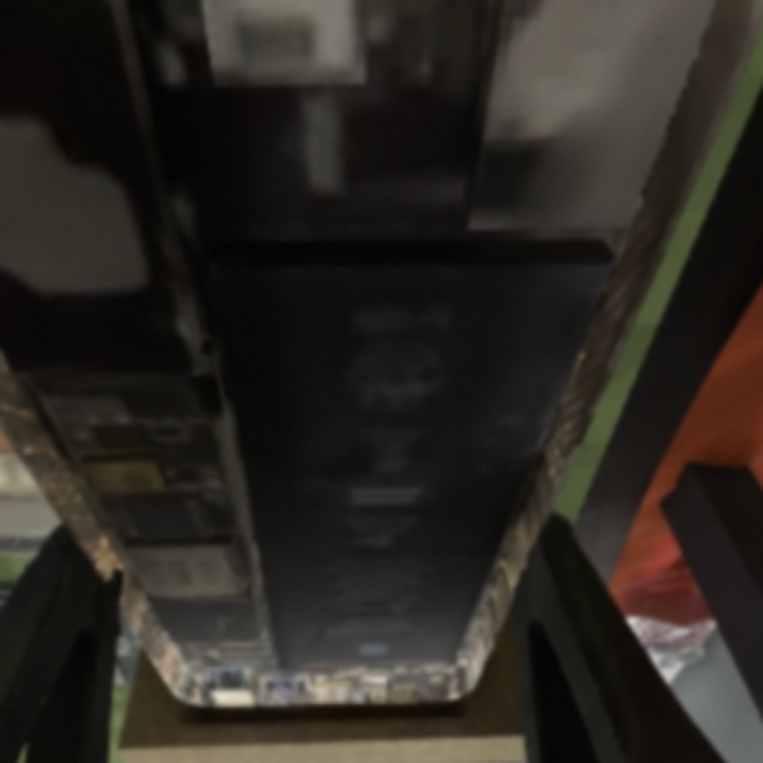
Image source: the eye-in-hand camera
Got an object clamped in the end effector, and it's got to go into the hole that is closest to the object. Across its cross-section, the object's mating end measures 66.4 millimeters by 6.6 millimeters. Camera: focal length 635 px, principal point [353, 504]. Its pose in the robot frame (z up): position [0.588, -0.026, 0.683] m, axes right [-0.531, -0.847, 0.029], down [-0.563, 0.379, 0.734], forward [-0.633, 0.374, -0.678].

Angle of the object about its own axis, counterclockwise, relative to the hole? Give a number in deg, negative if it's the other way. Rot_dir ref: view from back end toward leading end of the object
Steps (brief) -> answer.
Across its leading end, its midline runs from [204, 696] to [446, 690]
Matched to the hole, that would run from [204, 696] to [446, 689]
So it's rolled about 0°
Final answer: 0
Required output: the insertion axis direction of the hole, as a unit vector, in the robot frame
[-0.85, 0.53, 0.00]
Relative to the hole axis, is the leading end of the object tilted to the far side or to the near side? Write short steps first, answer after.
If it were straight, the object would be seen about 26° from end-on
It's seen about 20° from end-on
Its back end leans 26 - 20 = 6° to the near side, so its leading end points to the far side
Final answer: far side
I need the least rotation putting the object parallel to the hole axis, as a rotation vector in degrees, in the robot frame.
[4, 6, 0]
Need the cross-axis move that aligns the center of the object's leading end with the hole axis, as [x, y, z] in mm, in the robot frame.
[-0.1, -0.2, 1.6]
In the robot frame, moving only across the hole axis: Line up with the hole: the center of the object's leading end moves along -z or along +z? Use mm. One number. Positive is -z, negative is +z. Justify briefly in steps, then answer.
Move right ≈ 0.1 mm, along [-0.53, -0.85, -0.07]
Move to the far side ≈ -1.6 mm, along [0.04, 0.06, -1.00]
z: 0.1 × -0.07 + -1.6 × -1.0 = 1.6 mm
Final answer: -1.6
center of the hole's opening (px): [327, 704]
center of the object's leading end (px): [326, 693]
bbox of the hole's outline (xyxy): [178, 683, 475, 725]
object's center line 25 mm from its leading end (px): [322, 649]
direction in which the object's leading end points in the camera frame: [0.00, 0.59, 0.81]
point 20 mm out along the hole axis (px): [324, 661]
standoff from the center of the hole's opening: 2.4 mm
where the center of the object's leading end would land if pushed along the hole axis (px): [326, 697]
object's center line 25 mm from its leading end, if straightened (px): [321, 636]
